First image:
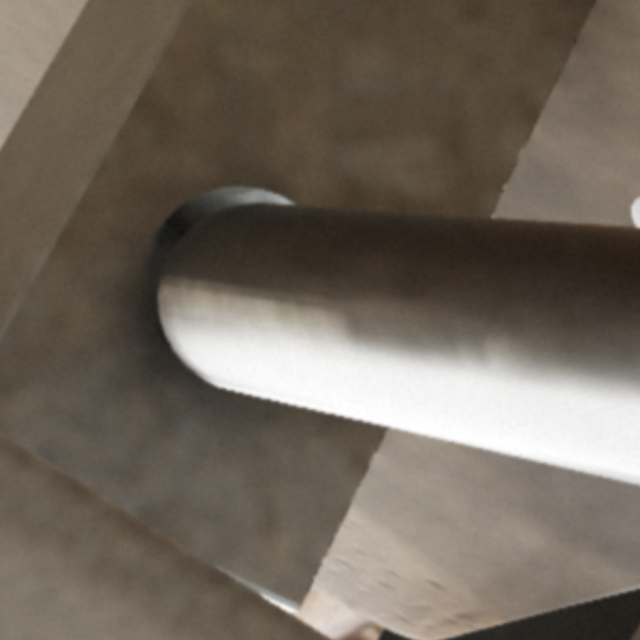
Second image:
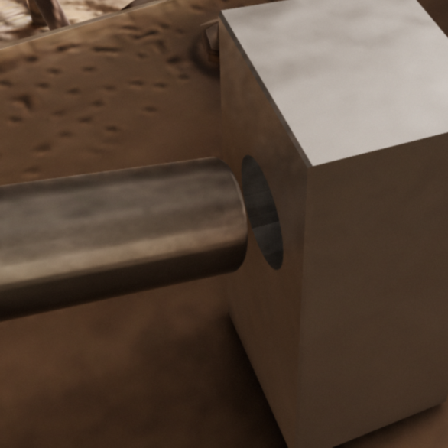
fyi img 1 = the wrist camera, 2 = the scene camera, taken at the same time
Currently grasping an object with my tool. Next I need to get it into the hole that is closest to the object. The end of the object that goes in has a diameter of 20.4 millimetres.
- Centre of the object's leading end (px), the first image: [256, 297]
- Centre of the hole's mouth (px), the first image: [244, 283]
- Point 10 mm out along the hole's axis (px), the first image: [286, 275]
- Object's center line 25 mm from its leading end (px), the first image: [342, 309]
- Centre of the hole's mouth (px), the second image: [261, 212]
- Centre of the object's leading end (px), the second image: [225, 214]
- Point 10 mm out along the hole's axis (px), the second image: [205, 227]
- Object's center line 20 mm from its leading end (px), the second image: [103, 235]
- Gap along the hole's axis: 6.6 mm
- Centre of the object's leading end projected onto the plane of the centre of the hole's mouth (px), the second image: [262, 204]
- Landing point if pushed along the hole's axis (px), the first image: [229, 302]
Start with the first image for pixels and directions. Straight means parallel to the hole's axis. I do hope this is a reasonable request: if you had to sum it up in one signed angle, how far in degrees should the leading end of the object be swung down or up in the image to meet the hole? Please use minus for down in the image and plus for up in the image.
-6.0°
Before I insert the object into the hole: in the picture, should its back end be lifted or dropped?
Lifted
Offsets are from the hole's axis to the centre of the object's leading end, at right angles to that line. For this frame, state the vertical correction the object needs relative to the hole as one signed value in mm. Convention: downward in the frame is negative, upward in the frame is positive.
+1.7 mm
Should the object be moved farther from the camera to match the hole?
Yes
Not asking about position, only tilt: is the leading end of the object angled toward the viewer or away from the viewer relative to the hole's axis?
Away
